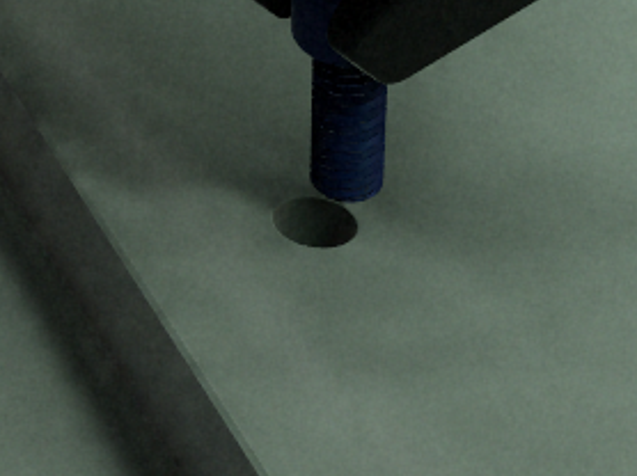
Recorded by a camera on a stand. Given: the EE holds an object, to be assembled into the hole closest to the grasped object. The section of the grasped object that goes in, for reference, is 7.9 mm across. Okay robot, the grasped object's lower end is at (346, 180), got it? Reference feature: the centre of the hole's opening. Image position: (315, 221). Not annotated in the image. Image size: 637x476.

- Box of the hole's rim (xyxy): [274, 196, 356, 246]
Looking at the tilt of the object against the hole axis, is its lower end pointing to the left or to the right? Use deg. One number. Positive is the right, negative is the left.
6
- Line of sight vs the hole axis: 55°
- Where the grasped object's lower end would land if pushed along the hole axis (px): (340, 219)
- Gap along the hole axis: 5.1 mm
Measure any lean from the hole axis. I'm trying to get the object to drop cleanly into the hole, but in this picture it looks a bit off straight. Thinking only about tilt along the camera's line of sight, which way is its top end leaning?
Toward the camera
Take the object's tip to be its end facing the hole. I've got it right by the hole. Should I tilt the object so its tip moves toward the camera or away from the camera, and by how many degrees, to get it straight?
Tip toward the camera, 6°
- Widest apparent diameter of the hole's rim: 83 px
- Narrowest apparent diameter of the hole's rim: 48 px
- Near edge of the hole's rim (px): (311, 245)
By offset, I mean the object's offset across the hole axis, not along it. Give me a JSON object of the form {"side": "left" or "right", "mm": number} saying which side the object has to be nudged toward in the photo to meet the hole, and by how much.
{"side": "left", "mm": 2.7}
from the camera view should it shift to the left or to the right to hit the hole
to the left
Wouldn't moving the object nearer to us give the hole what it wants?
Yes
